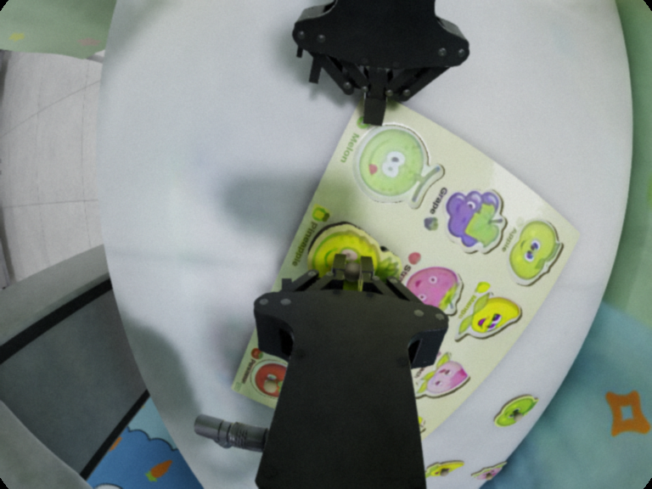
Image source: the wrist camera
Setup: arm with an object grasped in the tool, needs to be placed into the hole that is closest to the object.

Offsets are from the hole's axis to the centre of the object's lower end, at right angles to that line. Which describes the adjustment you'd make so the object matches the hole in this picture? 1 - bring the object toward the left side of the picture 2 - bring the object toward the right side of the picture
1
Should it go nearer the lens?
No
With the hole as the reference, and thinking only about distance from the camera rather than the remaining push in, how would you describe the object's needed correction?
Further from the camera
